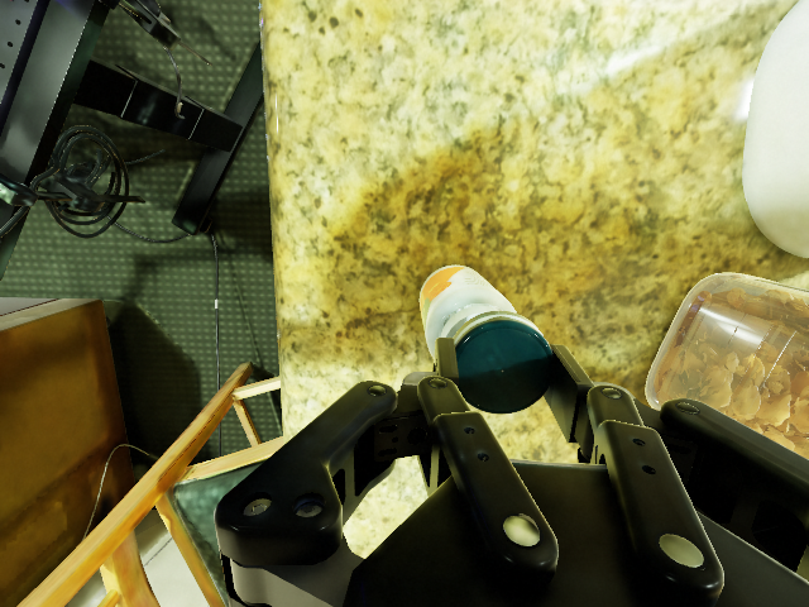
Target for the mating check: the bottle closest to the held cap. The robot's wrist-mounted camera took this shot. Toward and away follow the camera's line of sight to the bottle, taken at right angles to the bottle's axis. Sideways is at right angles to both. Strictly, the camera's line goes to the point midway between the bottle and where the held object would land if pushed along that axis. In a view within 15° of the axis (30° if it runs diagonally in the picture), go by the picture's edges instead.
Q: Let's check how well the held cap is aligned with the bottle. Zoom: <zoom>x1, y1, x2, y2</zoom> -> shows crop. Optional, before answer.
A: <zoom>390, 260, 590, 460</zoom>
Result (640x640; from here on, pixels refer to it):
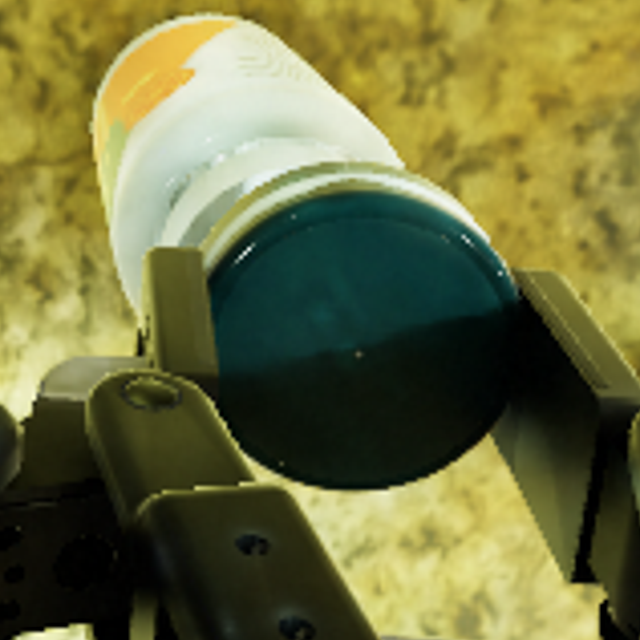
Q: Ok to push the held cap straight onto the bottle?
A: Not yet. Tilt the held cap's tail end 5 deg right, pivoting on its leading end. Move the held cap 5 mm left and 4 mm farther from the camera. Then slide it straight on.
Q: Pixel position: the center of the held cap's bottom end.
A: (340, 304)
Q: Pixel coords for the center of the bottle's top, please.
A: (296, 292)
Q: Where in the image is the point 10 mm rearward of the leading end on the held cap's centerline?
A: (352, 338)
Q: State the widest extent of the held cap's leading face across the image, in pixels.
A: 312 px
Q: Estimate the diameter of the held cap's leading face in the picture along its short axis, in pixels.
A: 280 px
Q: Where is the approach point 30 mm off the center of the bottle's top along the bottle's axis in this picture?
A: (343, 382)
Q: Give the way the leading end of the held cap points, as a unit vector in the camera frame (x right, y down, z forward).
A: [0.08, -0.29, 0.95]
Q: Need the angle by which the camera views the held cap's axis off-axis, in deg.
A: 26 deg
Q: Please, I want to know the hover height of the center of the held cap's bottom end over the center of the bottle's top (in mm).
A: 18 mm
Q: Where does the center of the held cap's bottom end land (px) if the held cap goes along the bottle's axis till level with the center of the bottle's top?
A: (312, 257)
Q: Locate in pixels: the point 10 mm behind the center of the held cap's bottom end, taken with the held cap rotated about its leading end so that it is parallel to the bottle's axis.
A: (359, 335)
